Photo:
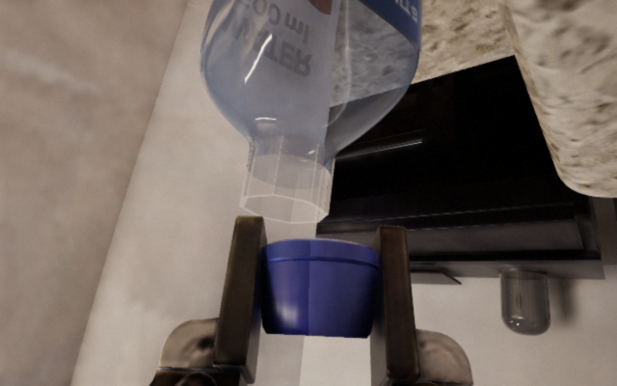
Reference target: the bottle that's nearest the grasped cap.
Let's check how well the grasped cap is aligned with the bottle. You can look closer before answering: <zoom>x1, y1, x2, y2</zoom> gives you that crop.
<zoom>180, 56, 510, 386</zoom>
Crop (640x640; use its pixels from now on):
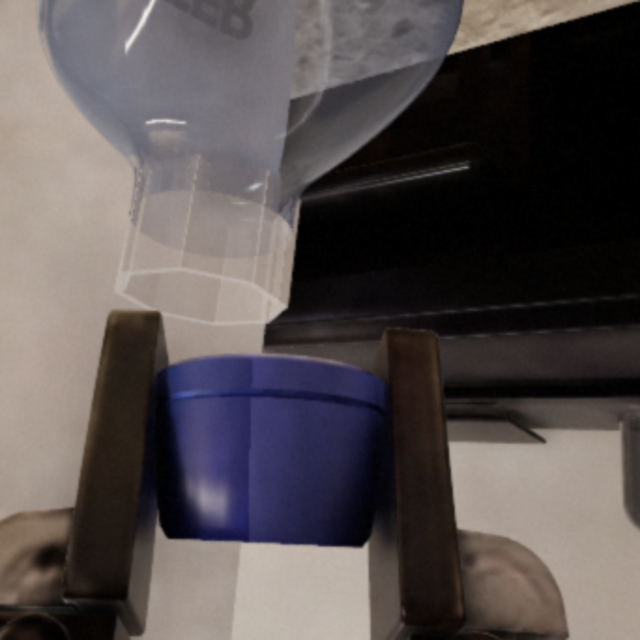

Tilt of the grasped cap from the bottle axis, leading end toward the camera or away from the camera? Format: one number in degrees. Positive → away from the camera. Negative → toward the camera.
0

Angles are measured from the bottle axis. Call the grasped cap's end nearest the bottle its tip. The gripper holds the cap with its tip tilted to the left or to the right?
The tip is tilted to the left.

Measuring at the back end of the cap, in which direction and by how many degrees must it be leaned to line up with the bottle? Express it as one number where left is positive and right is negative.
+5°
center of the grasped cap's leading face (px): [270, 378]
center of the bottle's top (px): [199, 299]
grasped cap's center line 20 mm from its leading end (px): [264, 530]
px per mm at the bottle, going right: 6.8
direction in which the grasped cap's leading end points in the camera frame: [0.05, -0.94, 0.34]
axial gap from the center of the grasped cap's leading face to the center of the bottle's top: 11.0 mm
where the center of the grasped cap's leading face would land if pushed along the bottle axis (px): [279, 303]
